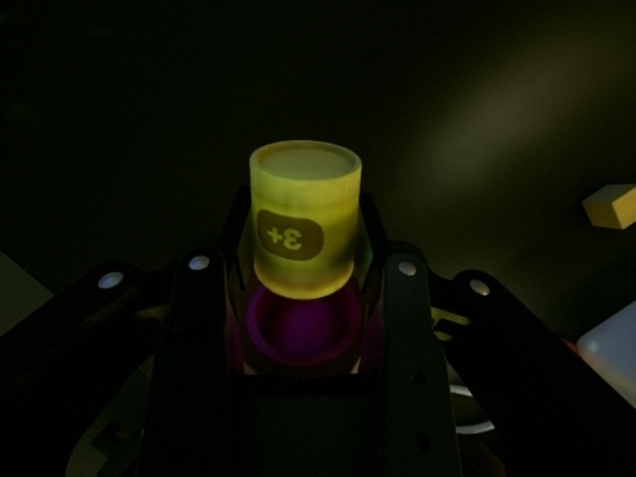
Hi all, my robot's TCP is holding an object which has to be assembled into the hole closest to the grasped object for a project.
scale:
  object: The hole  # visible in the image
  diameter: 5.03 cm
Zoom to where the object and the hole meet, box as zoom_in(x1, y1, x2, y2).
zoom_in(160, 90, 450, 380)
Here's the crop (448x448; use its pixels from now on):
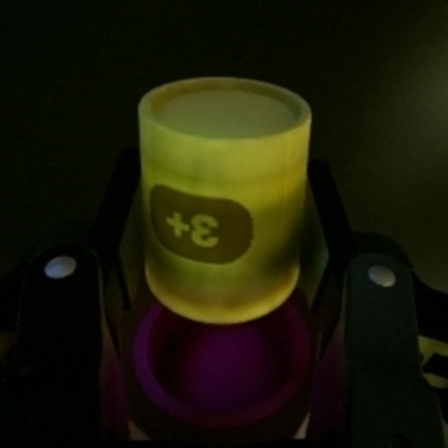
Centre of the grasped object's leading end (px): (223, 260)
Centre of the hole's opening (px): (223, 337)
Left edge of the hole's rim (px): (147, 338)
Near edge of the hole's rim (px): (223, 412)
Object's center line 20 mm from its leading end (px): (224, 208)
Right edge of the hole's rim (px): (296, 335)
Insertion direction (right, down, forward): [-0.03, 0.80, 0.60]
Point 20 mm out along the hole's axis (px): (222, 296)
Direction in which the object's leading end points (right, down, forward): [-0.05, 0.77, 0.63]
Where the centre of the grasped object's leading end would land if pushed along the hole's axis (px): (223, 319)

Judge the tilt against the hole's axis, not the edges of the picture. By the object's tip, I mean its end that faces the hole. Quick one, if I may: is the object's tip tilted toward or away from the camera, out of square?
Away

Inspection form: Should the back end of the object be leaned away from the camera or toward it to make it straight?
The back end should be leaned 3° away from the camera.

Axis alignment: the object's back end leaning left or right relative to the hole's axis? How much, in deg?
1° right

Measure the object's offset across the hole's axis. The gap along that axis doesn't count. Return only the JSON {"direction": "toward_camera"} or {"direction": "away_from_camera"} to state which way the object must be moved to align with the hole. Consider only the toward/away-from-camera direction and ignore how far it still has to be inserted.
{"direction": "toward_camera"}

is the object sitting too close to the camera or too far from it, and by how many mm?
too far from the camera, 8 mm
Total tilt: 3°
